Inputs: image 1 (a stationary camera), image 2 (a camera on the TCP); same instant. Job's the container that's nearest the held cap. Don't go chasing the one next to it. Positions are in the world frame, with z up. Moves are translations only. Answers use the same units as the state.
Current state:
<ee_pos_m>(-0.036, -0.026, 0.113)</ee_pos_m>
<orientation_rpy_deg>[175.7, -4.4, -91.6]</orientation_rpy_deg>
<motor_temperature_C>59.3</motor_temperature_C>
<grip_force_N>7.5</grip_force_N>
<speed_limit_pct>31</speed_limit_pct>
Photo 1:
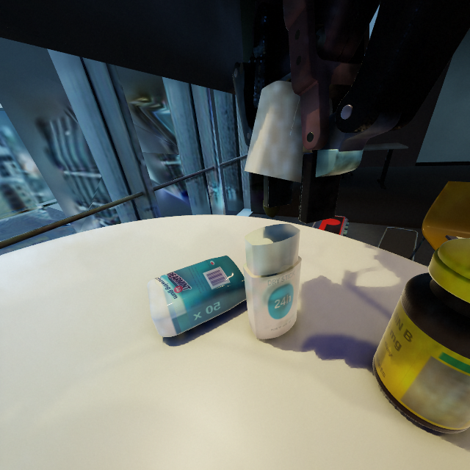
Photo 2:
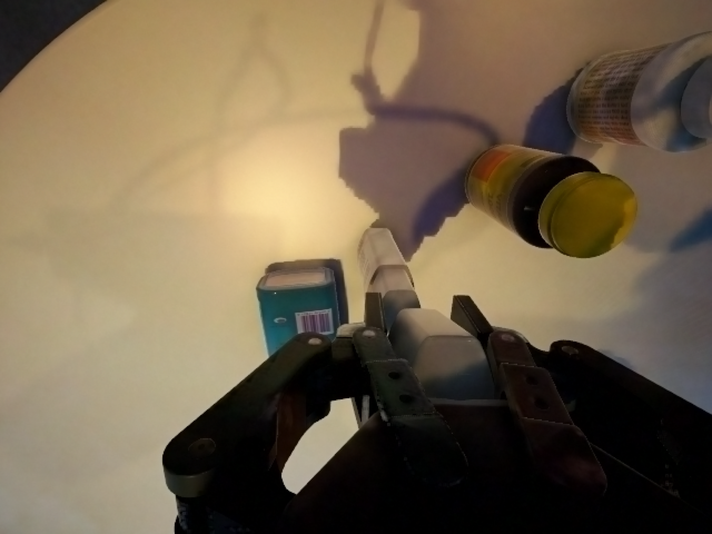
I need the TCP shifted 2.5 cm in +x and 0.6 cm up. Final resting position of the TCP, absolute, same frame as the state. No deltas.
(-0.011, -0.026, 0.119)
